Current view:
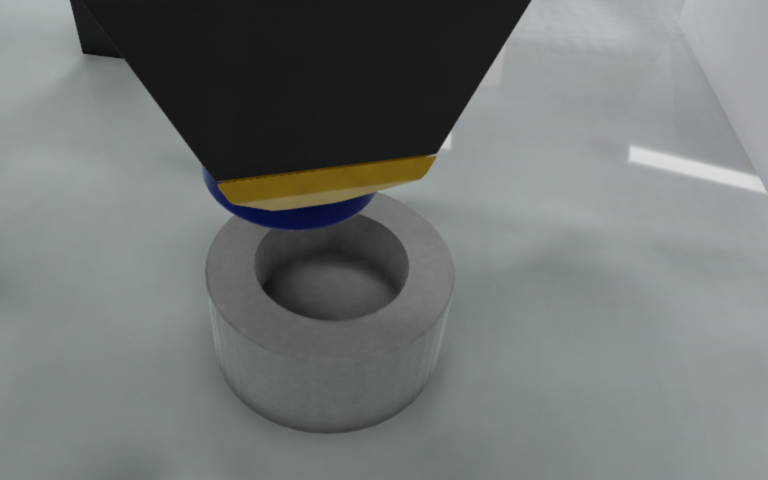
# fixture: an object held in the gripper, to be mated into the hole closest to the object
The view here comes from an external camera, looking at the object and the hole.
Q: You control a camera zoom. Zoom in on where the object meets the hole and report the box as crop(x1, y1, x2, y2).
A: crop(140, 0, 540, 400)
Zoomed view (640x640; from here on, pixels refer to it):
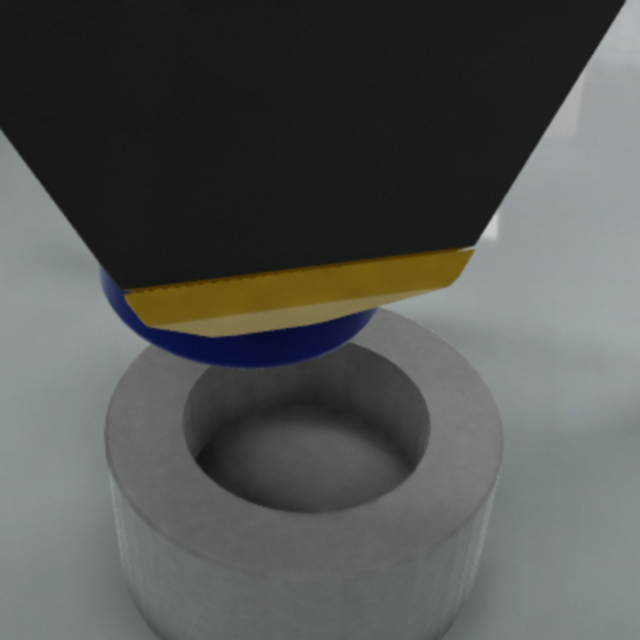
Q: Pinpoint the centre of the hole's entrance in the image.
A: (307, 417)
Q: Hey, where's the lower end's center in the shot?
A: (244, 279)
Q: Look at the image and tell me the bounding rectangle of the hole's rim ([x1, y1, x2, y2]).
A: [182, 335, 429, 512]
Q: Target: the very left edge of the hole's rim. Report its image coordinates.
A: (182, 415)
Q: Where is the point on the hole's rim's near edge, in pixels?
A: (308, 513)
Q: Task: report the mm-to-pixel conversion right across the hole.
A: 5.6
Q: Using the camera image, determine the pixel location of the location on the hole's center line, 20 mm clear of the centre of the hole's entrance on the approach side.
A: (311, 333)
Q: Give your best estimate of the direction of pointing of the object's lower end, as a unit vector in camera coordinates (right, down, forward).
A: [-0.13, 0.71, 0.69]
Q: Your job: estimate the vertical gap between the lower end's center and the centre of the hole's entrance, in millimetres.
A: 33.0 mm
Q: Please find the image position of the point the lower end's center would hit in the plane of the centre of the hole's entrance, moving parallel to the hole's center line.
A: (245, 425)
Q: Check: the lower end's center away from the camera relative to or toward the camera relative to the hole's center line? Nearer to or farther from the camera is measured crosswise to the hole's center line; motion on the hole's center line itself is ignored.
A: Toward
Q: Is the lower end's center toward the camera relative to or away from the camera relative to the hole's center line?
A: Toward
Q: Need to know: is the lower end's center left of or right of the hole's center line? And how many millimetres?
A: Left, 11.0 mm
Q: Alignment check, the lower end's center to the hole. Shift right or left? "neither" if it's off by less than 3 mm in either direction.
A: Right
